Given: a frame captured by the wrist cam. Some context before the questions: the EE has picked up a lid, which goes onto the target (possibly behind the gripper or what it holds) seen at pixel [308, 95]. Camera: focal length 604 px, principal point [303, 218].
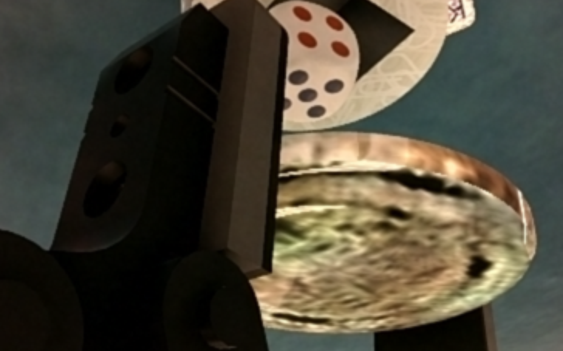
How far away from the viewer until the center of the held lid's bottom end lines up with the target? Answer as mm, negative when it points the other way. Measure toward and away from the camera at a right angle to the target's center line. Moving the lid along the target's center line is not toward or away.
3.8

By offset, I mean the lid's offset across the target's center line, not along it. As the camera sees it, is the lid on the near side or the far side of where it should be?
the near side

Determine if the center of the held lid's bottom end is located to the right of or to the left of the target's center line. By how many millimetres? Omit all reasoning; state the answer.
0.1 mm left

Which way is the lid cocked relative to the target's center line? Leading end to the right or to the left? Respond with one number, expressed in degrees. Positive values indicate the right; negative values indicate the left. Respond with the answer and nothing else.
9.0

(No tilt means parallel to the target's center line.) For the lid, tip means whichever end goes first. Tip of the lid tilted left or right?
Right
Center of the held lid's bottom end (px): [334, 248]
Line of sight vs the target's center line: 48.3°
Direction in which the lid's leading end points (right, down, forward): [0.03, -0.87, 0.50]
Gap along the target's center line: 36.0 mm
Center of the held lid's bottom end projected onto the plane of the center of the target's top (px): [305, 81]
